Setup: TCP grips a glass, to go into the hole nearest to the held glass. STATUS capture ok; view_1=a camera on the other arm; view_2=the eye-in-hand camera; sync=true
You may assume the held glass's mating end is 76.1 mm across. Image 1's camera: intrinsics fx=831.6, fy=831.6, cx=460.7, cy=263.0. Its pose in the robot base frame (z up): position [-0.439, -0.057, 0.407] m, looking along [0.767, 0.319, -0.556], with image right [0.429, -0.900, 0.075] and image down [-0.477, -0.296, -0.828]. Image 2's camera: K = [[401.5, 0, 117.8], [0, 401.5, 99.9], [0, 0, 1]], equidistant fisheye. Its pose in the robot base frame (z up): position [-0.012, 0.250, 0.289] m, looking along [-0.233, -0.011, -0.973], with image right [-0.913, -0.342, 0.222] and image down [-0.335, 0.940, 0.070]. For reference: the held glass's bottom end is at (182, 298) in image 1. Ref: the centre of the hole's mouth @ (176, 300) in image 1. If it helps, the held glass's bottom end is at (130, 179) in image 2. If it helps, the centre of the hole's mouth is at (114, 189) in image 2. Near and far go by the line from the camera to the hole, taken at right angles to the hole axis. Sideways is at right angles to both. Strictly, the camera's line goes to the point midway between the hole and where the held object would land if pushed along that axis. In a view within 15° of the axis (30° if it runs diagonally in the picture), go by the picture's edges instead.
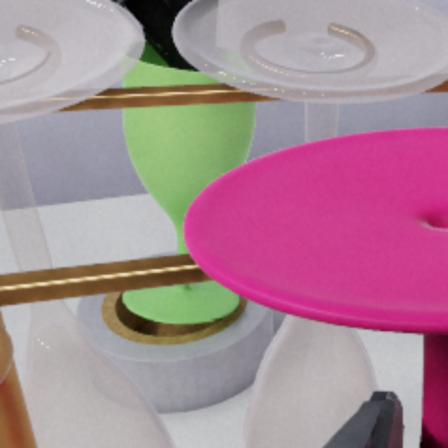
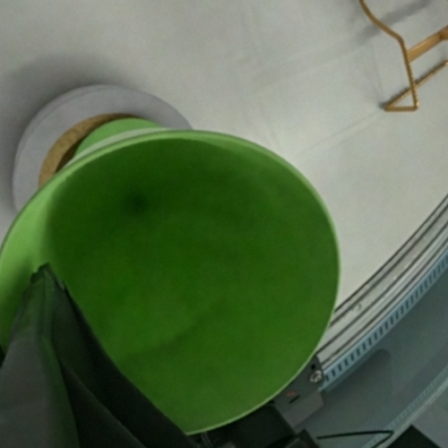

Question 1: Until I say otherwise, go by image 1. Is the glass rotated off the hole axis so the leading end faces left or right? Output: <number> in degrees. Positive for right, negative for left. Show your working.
Leading end at (182, 298)
50 mm back along its center line: (185, 231)
If it were straight, that would be at (173, 236)
The difference has a component of 12.4 px right
At about 1.6 px/mm, that's 12.4 / 1.6 = 7.8 mm
Its rear end leans asin(7.8 / 50) = 9° that way, so its leading end points left
=> -9
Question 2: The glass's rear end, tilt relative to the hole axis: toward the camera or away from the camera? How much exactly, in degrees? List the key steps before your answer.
If it were straight, the glass would be seen about 54° from end-on
It's seen about 62° from end-on
Its rear end leans 62 - 54 = 8° away from the camera, so its leading end points toward the camera
=> away, 8°
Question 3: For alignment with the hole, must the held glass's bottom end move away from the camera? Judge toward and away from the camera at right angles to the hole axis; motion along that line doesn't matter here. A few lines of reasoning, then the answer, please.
Image 1: leading end at (182, 298), hole at (176, 300)
Image 2: leading end at (130, 179), hole at (114, 189)
Let g be the gap along the axis, d the offset away from image 1's camera, and s the offset to the right in image 1
s ≈ 4.0 mm
In image 1 it looks 1.0 mm out along the axis: 0.81 g + 0.58 d = 1.0
In image 2 it looks 11.5 mm across the axis (right is positive): -0.98 d + 0.18 s = 11.5
Solving: g = 9.1 mm, d = -11.0 mm
=> yes
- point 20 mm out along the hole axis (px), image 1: (173, 277)
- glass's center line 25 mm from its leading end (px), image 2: (133, 187)
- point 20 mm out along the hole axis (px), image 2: (122, 198)
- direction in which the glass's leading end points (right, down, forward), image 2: [-0.04, 0.01, 1.00]
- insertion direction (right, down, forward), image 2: [-0.22, -0.07, 0.97]
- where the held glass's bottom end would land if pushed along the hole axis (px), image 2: (127, 175)
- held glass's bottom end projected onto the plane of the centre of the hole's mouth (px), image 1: (183, 308)
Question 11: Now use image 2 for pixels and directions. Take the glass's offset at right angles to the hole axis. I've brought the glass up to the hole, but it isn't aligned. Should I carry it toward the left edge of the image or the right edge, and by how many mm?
The left edge, 8.2 mm
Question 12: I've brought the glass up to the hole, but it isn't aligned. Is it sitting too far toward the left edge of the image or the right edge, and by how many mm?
The right edge, 8.2 mm
